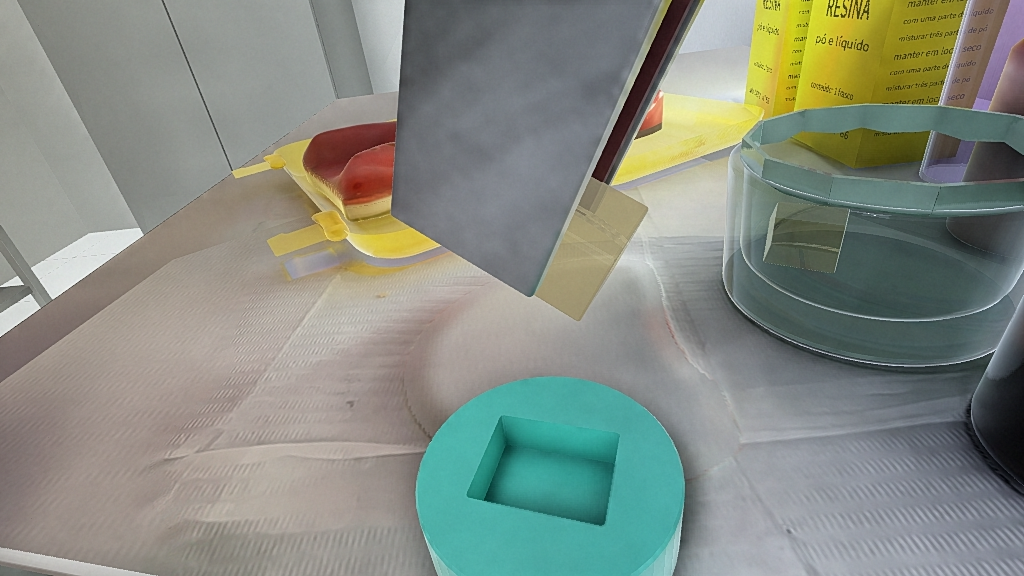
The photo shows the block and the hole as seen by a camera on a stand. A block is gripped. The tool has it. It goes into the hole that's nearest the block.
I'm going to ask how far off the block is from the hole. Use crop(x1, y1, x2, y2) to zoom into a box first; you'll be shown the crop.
crop(220, 36, 760, 576)
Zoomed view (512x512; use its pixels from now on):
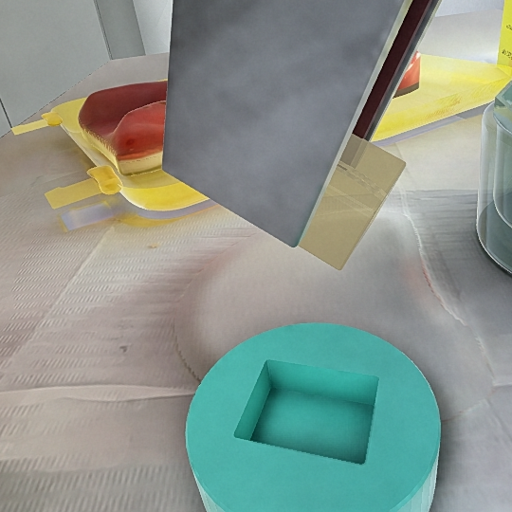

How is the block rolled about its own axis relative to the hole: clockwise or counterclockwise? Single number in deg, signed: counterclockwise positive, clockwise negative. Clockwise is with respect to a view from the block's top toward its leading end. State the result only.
-11

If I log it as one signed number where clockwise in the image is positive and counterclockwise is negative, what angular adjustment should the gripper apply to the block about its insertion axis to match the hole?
-11°

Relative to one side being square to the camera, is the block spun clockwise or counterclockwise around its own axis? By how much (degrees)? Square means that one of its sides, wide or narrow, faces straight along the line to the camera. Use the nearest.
clockwise, 11°

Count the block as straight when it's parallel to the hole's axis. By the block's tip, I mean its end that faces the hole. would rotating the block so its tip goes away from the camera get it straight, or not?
no

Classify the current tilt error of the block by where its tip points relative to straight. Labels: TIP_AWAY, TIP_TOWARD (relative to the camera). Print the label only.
TIP_AWAY

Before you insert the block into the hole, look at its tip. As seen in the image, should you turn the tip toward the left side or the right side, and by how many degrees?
The right side, 21 degrees

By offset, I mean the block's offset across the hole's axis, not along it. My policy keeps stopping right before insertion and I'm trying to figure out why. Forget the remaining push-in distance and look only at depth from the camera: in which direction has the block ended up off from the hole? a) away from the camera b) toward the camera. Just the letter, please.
a

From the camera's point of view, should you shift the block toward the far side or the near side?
The near side

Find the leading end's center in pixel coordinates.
x=308, y=214

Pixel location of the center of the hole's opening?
x=309, y=405

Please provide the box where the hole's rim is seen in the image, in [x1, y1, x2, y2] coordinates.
[232, 359, 379, 465]

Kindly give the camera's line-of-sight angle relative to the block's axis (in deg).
49°

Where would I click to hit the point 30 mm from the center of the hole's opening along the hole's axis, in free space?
x=294, y=271

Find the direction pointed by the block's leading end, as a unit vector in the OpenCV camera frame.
[-0.26, 0.65, 0.71]

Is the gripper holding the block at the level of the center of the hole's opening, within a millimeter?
no

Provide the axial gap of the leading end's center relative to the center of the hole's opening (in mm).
30.5 mm

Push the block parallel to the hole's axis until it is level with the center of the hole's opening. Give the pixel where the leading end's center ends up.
x=318, y=341

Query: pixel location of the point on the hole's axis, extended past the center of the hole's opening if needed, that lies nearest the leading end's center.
x=293, y=268
